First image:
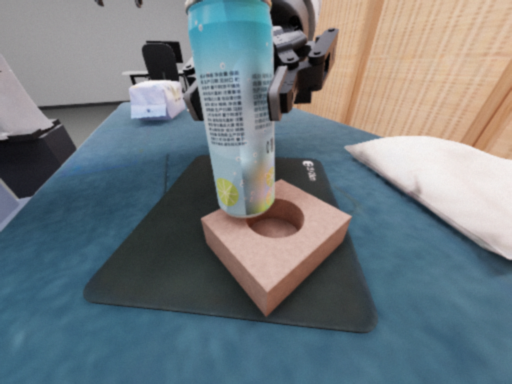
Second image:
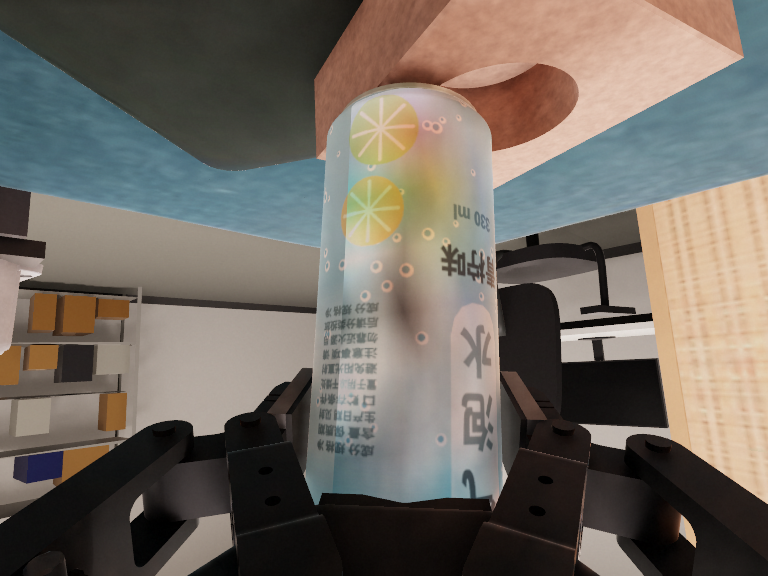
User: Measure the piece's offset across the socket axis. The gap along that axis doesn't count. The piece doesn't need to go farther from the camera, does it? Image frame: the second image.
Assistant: Yes, it does.
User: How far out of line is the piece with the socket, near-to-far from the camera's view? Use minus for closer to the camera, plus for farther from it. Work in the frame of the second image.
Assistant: -8 mm
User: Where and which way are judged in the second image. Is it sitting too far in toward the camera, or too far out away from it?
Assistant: Too far in toward the camera
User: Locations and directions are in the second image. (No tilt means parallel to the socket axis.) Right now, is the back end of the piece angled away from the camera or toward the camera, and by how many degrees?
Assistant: Toward the camera, 4 degrees
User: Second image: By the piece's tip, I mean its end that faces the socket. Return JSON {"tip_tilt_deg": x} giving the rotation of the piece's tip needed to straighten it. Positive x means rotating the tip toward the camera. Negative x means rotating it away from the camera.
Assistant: {"tip_tilt_deg": 4}
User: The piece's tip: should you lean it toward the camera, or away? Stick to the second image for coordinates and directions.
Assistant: toward
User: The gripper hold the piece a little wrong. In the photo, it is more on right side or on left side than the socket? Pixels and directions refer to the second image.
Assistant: Left side
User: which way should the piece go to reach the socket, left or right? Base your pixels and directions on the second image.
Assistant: right
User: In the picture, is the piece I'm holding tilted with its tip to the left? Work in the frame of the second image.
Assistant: No
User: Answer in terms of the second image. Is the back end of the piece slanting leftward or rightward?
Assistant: It slants leftward.
